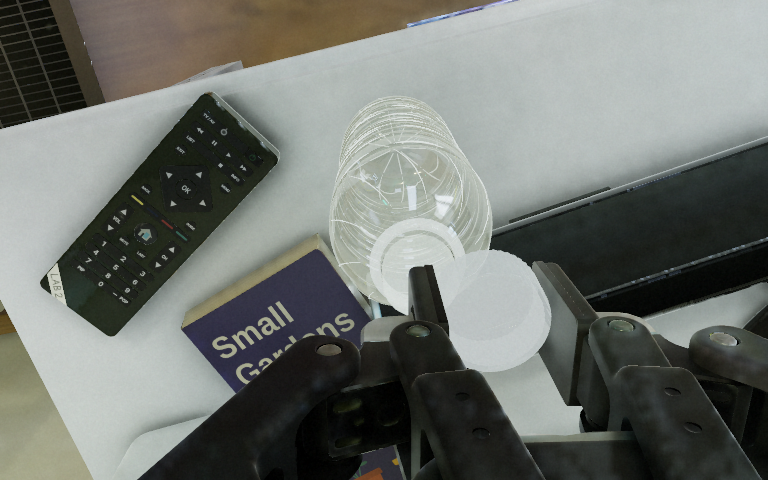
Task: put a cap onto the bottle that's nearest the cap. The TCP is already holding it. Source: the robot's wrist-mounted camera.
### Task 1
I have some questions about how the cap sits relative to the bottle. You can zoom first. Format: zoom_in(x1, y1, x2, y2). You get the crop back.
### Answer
zoom_in(290, 160, 560, 430)
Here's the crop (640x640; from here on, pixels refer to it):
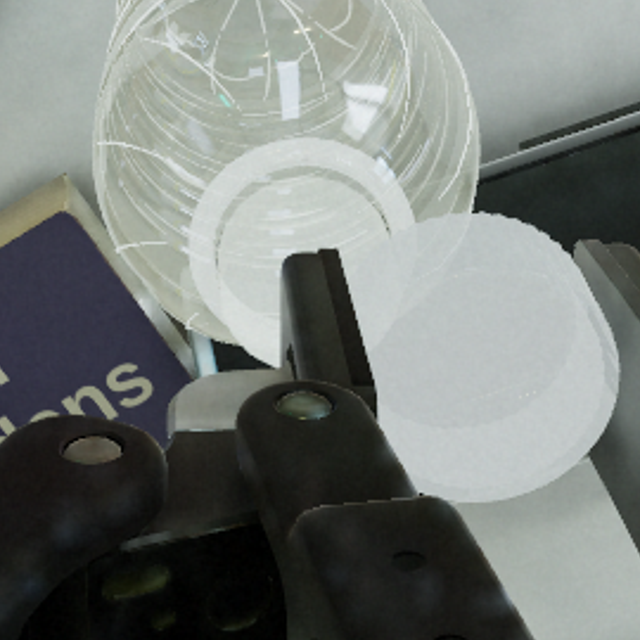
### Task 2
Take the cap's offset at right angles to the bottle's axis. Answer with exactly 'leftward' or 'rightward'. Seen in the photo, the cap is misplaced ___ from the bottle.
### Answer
rightward
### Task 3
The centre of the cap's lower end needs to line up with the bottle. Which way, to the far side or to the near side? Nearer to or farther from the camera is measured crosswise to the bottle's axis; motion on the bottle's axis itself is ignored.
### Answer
far side
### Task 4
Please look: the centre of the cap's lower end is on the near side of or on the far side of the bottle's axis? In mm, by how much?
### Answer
near side, 3.3 mm
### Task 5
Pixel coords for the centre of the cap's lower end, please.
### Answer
(462, 330)
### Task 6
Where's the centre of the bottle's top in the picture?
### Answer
(311, 292)
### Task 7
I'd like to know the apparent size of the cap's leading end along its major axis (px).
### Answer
262 px
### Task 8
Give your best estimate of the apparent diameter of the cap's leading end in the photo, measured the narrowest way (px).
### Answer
227 px
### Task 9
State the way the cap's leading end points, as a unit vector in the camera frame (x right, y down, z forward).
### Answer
[-0.02, -0.38, 0.92]
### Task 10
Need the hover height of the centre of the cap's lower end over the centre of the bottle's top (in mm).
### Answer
26.5 mm
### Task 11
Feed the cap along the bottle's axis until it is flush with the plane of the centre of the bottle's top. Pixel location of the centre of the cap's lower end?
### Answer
(425, 236)
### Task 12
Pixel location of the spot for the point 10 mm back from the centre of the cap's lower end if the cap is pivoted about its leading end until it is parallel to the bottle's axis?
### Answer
(478, 373)
